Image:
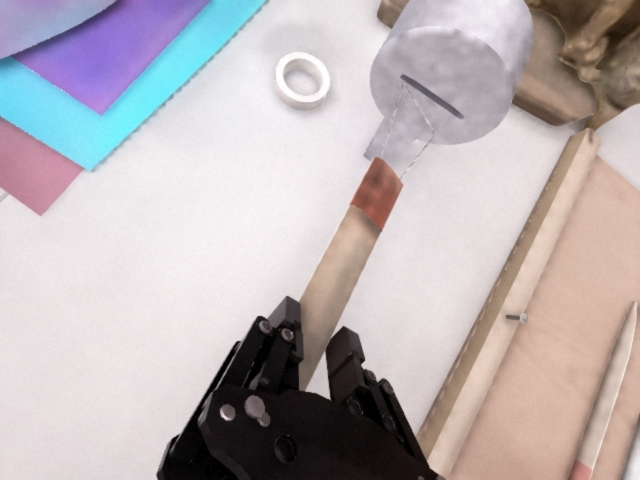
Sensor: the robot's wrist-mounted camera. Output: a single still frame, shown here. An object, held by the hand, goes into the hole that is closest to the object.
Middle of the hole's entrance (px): [433, 96]
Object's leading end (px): [421, 109]
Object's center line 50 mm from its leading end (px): [388, 174]
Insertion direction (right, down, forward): [0.46, -0.85, 0.26]
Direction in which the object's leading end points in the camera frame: [0.46, -0.85, 0.25]
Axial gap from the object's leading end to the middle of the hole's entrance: 2.7 mm
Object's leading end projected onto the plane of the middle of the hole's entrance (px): [422, 105]
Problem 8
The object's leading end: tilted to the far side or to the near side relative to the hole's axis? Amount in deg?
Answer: Near side, 1°
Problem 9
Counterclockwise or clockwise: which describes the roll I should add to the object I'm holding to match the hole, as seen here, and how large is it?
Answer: Counterclockwise, 29°.
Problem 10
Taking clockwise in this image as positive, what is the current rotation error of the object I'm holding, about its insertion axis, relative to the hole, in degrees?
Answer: +29°
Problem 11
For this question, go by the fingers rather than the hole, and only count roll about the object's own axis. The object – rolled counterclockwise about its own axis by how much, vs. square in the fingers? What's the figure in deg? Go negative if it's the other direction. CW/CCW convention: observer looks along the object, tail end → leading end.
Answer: -18
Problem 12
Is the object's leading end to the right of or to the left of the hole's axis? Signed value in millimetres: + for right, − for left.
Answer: -3.2
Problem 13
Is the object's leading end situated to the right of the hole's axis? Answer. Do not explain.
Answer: No
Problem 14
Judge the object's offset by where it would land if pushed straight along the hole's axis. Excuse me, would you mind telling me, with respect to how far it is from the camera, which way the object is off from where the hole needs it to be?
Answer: Too far from the camera
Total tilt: 1°
